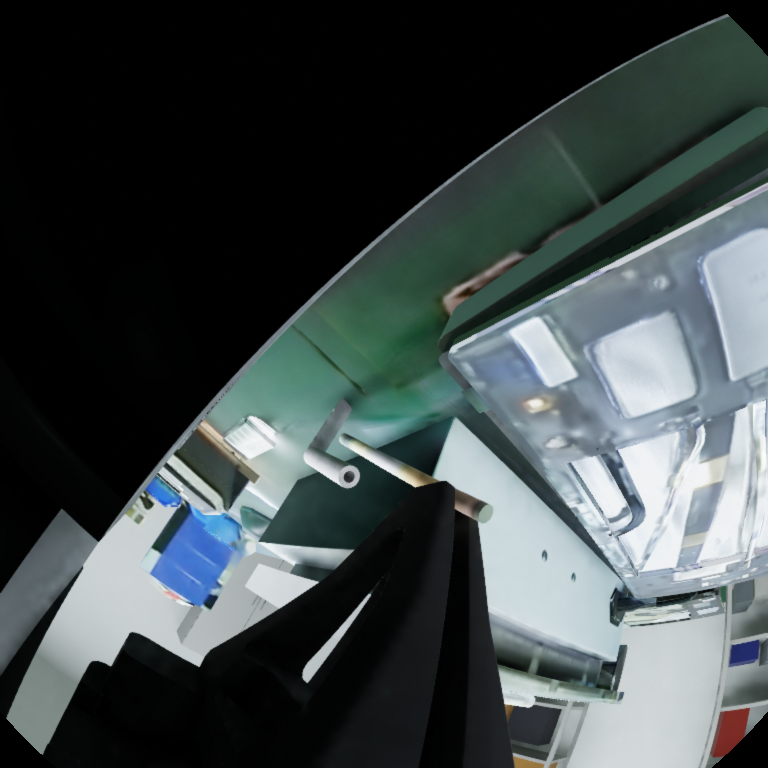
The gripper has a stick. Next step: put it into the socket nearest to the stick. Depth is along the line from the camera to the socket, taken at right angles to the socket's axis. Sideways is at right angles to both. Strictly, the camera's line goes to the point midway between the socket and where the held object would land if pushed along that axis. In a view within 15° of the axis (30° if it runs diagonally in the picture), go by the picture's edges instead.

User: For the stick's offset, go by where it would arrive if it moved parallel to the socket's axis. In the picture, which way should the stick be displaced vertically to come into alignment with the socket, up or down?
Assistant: Down
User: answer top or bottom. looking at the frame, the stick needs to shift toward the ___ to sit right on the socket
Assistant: bottom
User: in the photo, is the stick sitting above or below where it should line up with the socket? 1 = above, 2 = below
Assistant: 1
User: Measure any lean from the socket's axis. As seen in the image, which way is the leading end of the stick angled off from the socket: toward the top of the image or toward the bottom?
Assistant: top
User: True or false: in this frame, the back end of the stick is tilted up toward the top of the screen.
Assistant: False
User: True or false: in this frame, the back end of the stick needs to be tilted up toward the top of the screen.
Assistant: True
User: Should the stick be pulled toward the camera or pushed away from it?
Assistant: pushed
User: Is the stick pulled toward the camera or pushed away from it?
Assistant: pulled
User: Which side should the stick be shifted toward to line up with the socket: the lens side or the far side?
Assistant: the far side
